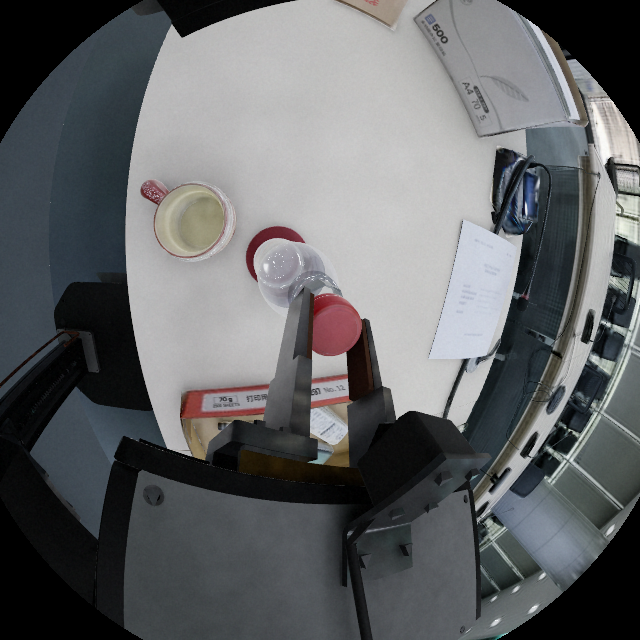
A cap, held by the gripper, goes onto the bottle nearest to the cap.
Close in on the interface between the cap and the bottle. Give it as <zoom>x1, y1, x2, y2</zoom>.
<zoom>260, 270, 380, 390</zoom>
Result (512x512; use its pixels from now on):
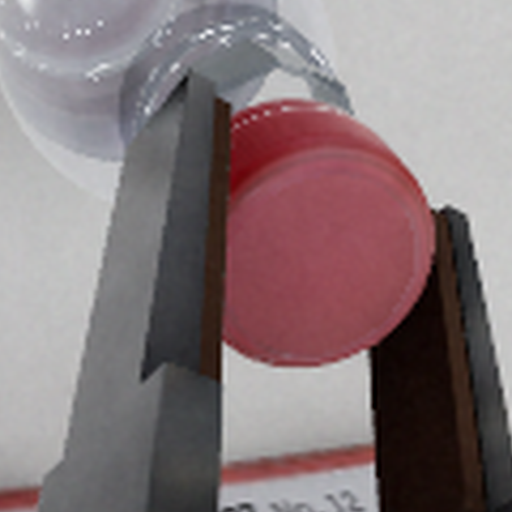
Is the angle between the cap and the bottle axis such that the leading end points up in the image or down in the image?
Up
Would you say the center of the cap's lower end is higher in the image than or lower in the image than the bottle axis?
Lower
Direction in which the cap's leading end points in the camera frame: [-0.24, -0.40, 0.89]
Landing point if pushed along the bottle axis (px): (275, 201)
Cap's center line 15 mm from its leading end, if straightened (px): (319, 249)
